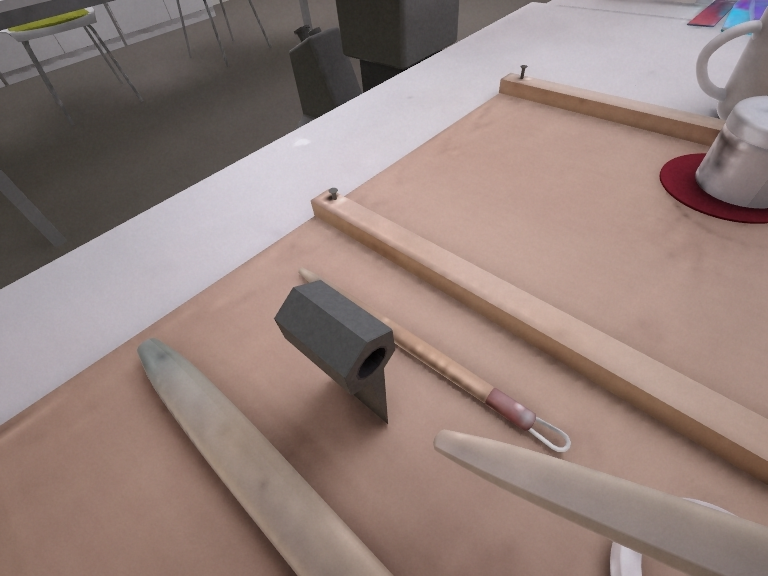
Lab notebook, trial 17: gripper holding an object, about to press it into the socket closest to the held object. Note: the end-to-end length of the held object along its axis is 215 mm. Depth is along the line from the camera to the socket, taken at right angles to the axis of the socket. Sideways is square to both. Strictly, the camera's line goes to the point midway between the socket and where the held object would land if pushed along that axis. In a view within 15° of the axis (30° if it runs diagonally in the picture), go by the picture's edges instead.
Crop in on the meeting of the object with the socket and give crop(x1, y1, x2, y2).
crop(310, 240, 620, 550)
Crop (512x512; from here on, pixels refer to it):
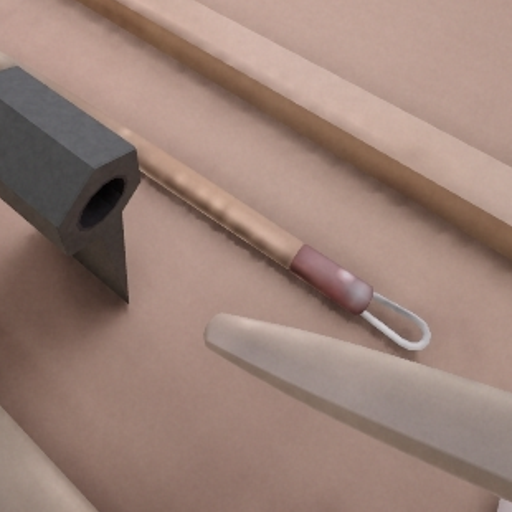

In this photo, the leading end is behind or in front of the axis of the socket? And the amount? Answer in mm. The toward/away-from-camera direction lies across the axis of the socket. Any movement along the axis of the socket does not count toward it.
in front, 2.7 mm

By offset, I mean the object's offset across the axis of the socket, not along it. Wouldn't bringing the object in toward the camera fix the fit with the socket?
No

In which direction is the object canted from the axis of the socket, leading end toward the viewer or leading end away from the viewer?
away

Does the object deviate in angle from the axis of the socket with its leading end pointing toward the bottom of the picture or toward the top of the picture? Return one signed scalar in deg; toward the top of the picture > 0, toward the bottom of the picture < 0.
-16.6
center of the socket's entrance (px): [103, 202]
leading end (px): [210, 328]
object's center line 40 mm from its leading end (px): [433, 414]
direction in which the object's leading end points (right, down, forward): [-0.77, -0.08, 0.64]
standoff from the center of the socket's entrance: 35.4 mm
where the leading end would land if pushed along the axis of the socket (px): [80, 223]
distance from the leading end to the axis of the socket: 7.2 mm
